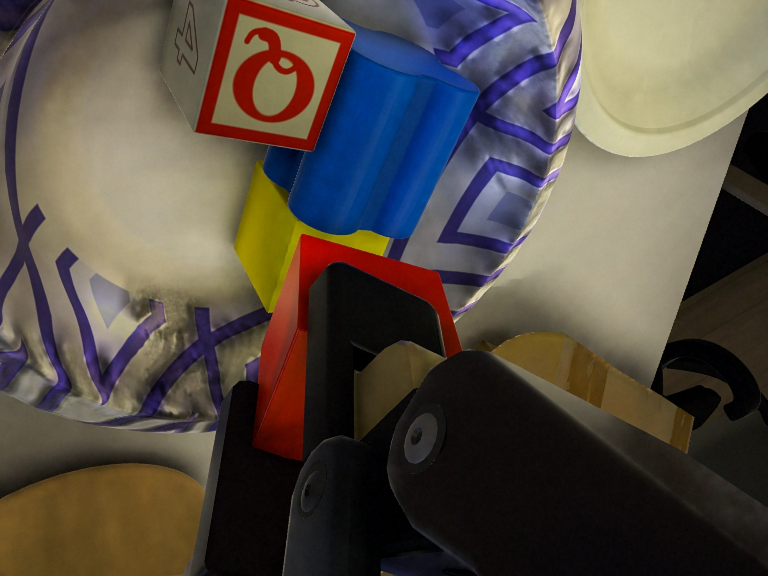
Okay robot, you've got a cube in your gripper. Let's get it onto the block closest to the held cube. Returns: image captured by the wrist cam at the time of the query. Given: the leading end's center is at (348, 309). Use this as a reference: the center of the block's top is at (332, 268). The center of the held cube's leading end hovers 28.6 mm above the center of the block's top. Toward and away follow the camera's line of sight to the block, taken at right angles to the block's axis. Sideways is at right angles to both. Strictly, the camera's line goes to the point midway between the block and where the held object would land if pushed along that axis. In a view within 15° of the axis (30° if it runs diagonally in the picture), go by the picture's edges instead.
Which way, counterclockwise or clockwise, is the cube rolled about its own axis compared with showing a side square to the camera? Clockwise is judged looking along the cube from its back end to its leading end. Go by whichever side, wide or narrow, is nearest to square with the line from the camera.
clockwise
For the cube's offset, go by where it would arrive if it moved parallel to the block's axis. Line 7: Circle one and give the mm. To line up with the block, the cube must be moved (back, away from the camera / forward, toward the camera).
Back, away from the camera, 18 mm
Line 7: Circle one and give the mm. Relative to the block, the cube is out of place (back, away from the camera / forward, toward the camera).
Forward, toward the camera, 18 mm
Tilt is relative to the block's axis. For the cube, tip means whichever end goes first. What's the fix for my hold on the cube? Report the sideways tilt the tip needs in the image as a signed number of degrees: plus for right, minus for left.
-17°
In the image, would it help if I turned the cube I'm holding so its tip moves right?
No
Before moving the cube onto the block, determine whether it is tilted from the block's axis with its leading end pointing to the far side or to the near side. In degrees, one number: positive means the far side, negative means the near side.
+18
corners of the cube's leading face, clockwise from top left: (301, 232), (439, 271), (387, 373), (261, 345)
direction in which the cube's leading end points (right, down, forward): [-0.09, -0.57, 0.82]
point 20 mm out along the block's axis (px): (366, 319)
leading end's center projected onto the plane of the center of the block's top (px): (296, 231)
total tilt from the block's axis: 24°
